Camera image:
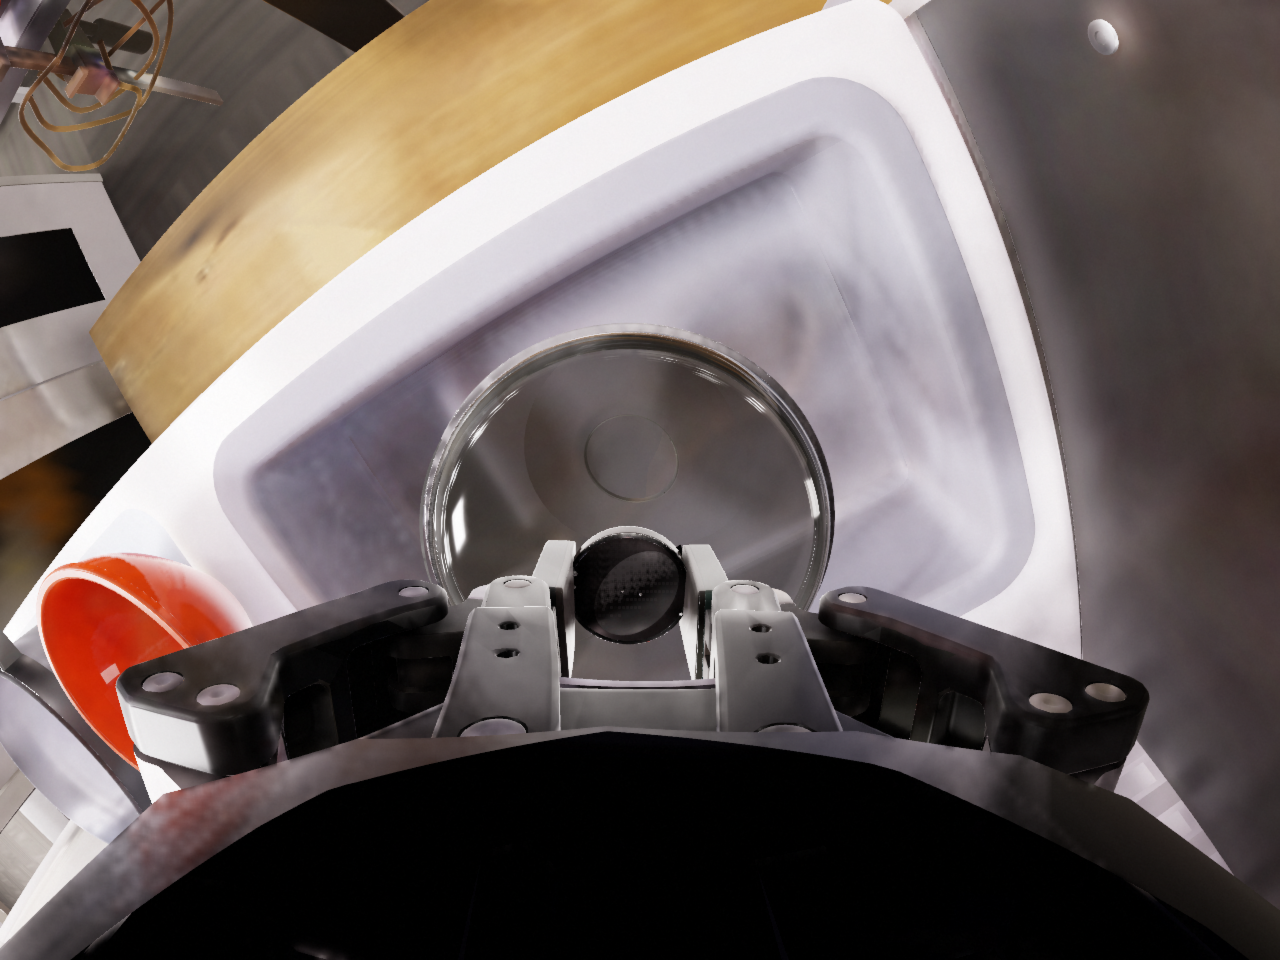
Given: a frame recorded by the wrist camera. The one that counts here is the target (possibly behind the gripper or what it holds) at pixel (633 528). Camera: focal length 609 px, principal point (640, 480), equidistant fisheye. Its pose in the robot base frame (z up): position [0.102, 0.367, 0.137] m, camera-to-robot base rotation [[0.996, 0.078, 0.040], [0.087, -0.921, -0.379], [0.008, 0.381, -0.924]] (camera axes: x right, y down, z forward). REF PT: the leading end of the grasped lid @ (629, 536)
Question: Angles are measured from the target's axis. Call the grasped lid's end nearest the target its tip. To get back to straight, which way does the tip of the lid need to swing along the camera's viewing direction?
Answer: Toward the camera

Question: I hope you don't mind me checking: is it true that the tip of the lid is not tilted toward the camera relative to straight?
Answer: Yes

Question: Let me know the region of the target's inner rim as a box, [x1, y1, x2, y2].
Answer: [238, 118, 1008, 782]

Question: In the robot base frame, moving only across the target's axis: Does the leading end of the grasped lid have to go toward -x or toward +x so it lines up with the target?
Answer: +x

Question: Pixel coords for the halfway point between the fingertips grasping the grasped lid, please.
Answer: (628, 582)

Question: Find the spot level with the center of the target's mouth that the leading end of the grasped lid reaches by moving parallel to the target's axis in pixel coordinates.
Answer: (629, 520)

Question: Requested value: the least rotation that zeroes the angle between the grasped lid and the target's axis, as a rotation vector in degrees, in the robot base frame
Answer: [6, 0, 0]

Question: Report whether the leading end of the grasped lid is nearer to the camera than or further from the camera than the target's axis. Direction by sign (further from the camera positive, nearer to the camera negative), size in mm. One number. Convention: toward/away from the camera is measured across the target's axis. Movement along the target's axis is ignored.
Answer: -2.9

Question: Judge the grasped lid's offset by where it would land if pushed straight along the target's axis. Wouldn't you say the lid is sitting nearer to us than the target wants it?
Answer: Yes

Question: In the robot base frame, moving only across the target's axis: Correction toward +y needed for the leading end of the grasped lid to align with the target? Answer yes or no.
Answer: No

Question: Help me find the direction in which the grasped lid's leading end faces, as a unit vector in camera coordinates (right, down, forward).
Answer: [-0.01, -0.29, 0.96]

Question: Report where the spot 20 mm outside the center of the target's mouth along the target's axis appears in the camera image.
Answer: (632, 561)

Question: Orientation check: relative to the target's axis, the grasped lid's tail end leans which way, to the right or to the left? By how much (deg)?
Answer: 0°

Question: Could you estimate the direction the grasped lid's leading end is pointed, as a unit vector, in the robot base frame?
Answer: [0.01, -0.10, -0.99]
